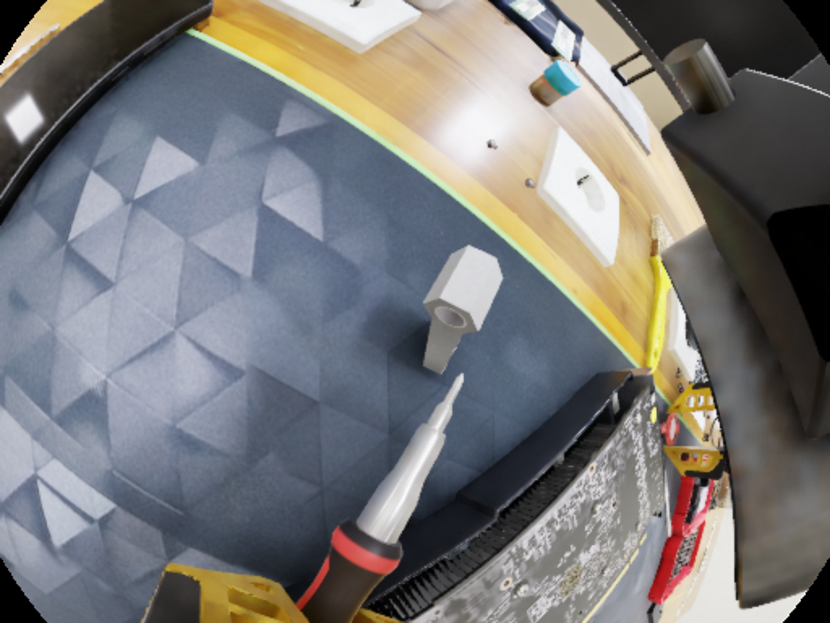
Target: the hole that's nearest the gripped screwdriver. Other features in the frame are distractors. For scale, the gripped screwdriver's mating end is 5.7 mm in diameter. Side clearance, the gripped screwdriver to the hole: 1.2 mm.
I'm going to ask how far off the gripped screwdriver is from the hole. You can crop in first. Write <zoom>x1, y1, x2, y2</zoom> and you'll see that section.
<zoom>370, 250, 600, 480</zoom>
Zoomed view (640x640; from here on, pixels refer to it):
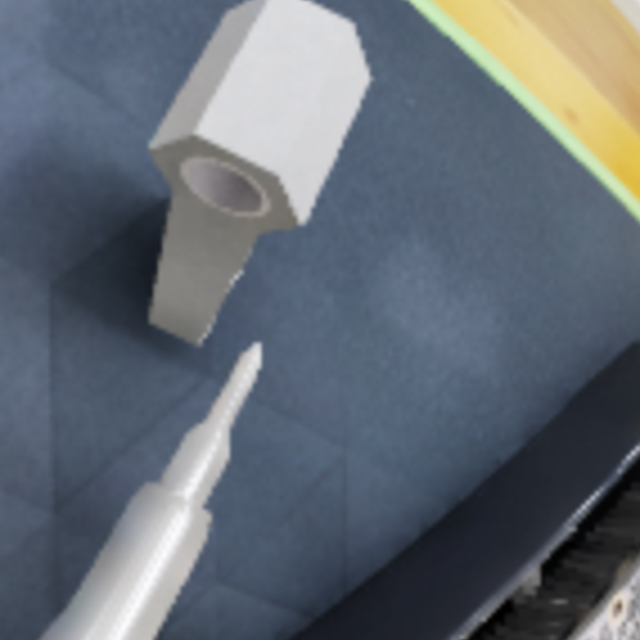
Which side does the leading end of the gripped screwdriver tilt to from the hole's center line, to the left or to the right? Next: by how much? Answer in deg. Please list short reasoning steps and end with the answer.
Leading end at (259, 342)
20 mm back along its center line: (150, 551)
If it were straight, that would be at (152, 552)
The difference has a component of 2.4 px to the left
At about 12.44 px/mm, that's 2.4 / 12.44 = 0.2 mm
Its tail end leans asin(0.2 / 20) = 1° that way, so its leading end points to the right
Answer: 1 degree right
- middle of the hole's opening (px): (224, 187)
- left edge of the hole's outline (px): (185, 168)
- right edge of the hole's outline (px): (262, 207)
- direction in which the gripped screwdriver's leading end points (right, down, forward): [0.47, -0.78, 0.41]
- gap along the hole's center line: 13.1 mm
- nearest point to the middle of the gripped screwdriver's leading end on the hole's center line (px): (161, 304)
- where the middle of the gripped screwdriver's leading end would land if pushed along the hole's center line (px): (318, 219)
